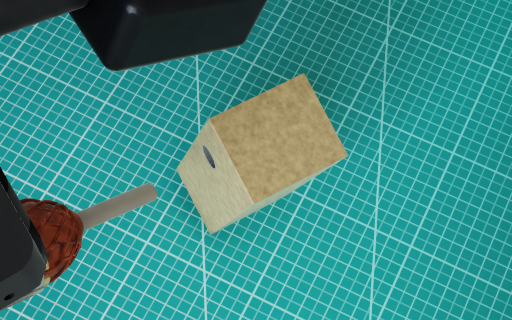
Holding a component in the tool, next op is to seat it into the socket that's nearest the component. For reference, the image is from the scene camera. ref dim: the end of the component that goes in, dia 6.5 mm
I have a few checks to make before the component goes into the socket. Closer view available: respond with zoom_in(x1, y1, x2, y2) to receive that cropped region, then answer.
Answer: zoom_in(30, 70, 230, 270)
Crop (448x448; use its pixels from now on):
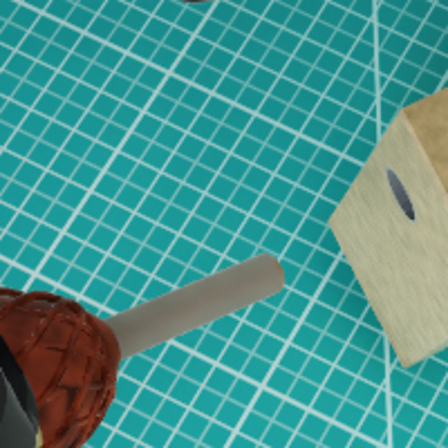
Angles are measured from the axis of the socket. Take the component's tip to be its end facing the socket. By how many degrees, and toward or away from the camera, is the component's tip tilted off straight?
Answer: 13.6 degrees, away from the camera.
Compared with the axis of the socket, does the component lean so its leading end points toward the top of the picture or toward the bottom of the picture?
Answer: Down
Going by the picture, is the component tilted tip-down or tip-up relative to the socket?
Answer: tip-down
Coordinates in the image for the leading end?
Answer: (276, 270)
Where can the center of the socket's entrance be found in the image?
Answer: (400, 194)
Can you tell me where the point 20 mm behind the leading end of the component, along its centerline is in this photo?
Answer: (161, 319)
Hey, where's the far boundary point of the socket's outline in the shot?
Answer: (395, 197)
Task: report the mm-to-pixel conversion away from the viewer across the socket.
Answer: 1.4
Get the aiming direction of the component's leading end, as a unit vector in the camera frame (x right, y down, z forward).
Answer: [0.81, -0.35, 0.48]
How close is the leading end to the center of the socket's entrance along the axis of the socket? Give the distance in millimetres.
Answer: 23.2 mm
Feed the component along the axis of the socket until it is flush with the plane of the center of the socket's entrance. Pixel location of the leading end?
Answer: (408, 204)
